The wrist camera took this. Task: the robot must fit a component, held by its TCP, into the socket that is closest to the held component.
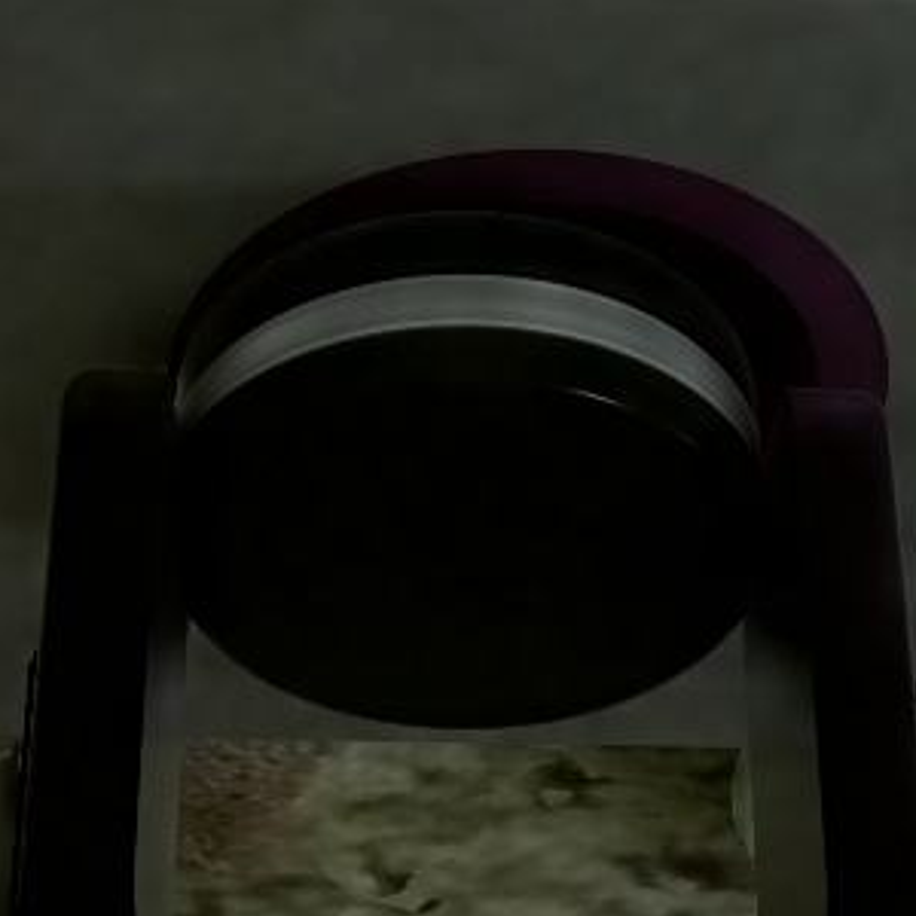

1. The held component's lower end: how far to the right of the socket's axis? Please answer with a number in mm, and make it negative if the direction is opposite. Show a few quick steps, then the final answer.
Leading end at (466, 409), socket at (527, 407)
Gap along the axis ≈ 2.4 mm
Pushed straight in, it lands at (466, 382)
Its miss has a component of 60.9 px to the left
Scale that way ≈ 14.17 px/mm
Offset = 60.9 / 14.17 = 4.3 mm
So: -4.3
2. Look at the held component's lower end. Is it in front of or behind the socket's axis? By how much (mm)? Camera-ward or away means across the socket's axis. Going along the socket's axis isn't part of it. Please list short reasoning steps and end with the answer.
Leading end at (466, 409), socket at (527, 407)
Gap along the axis ≈ 2.4 mm
Pushed straight in, it lands at (466, 382)
Its miss has a component of 25.9 px toward the viewer
Scale that way ≈ 9.07 px/mm
Offset = 25.9 / 9.07 = 2.9 mm
So: 2.9 mm in front
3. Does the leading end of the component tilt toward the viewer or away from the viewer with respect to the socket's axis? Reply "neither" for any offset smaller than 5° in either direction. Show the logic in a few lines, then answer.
If it were straight, the component would be seen about 51° from end-on
It's seen about 50° from end-on
Its tail end leans 51 - 50 = 1° toward the viewer, so its leading end points away from the viewer
So: neither
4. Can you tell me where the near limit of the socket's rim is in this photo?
(527, 202)
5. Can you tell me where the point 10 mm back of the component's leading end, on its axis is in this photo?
(465, 524)
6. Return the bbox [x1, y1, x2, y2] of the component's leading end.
[177, 206, 754, 577]
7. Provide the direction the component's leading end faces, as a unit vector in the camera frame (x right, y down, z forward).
[0.00, -0.77, 0.64]
